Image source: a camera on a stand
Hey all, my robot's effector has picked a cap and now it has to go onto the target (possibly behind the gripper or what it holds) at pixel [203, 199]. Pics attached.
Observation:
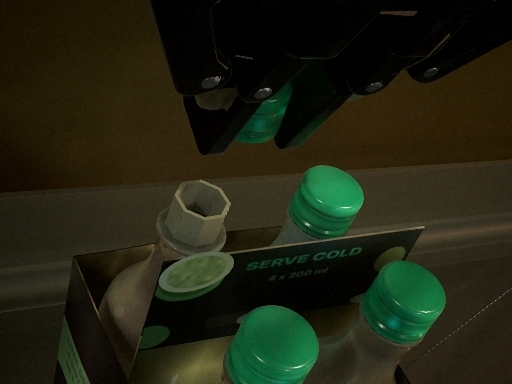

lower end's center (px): [241, 118]
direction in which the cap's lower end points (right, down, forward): [-0.28, 0.70, 0.65]

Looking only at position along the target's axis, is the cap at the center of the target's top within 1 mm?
no
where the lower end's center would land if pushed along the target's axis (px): [211, 195]

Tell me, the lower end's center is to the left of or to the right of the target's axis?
right

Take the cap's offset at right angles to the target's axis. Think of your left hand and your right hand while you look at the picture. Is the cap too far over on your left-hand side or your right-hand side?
It's too far over on the right-hand side.

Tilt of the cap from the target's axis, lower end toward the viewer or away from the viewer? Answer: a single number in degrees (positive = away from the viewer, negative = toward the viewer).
1

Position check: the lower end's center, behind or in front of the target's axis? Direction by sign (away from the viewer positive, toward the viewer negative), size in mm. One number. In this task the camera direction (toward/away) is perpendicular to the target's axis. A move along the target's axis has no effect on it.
3.4

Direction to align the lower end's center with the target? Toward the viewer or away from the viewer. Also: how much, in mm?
toward, 3.4 mm
